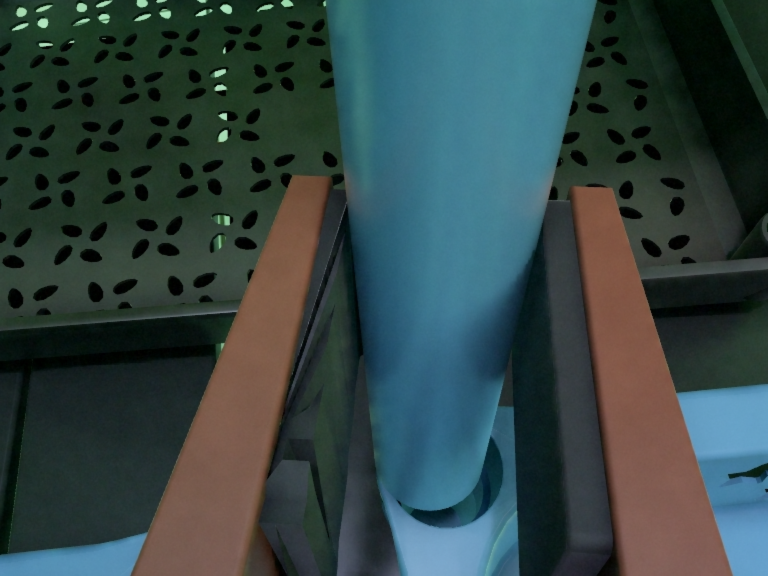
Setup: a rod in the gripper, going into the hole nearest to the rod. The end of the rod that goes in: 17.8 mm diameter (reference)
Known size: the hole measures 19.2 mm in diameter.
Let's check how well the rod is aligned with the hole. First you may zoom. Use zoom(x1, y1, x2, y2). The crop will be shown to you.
zoom(230, 186, 620, 576)
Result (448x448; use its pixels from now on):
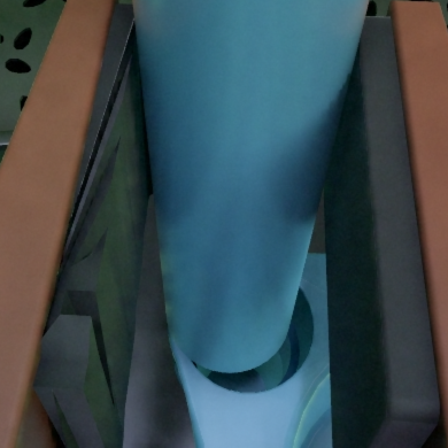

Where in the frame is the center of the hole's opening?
(246, 322)

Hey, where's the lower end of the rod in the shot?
(227, 316)

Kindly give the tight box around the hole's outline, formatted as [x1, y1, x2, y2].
[180, 258, 312, 392]

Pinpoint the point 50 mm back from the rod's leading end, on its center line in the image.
(243, 75)

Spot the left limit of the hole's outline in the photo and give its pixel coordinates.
(180, 323)

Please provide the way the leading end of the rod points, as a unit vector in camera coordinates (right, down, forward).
[0.02, 0.65, 0.76]

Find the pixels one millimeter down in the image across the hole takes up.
6.9

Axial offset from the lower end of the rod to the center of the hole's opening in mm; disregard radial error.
Unclear from nearly end-on: roughly 0 to 5 mm. A look from the side would settle it.

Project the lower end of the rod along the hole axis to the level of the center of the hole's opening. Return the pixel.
(227, 321)

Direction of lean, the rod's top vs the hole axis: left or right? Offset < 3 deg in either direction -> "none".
none

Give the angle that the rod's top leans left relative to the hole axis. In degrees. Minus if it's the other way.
-1

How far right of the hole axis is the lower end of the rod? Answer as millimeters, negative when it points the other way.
-3

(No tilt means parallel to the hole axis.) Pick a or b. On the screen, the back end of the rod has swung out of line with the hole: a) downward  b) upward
b

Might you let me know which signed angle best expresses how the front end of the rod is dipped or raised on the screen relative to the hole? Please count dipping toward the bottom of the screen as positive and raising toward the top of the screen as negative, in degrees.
+12°

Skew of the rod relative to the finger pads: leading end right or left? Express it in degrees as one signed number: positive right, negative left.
0
